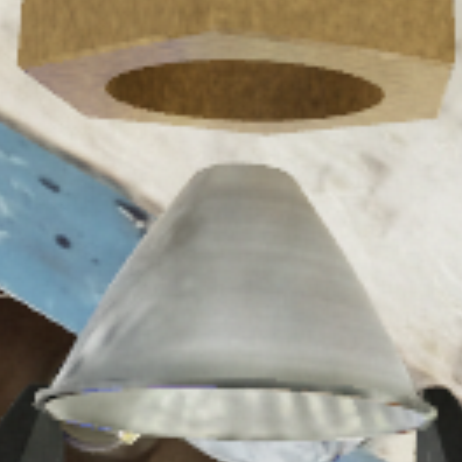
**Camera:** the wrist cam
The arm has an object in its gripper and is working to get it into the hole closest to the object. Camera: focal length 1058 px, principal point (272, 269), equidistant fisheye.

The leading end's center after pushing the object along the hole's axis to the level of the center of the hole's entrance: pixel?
(246, 91)

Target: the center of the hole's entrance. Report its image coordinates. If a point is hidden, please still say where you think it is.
(245, 94)

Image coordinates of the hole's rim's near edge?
(245, 59)

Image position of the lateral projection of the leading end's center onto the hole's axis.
(242, 183)

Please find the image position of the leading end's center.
(243, 181)

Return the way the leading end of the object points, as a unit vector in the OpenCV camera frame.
[0.03, -0.96, 0.27]

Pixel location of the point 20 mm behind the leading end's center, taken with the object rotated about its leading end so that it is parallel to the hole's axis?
(239, 335)

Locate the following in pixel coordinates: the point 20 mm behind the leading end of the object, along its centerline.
(238, 332)

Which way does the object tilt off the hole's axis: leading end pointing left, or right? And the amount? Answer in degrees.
1° right

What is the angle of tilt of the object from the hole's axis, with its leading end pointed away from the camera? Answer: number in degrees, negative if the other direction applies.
12

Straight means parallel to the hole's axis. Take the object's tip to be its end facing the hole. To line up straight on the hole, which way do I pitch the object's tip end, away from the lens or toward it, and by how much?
Toward the lens, 12°

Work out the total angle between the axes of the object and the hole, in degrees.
12
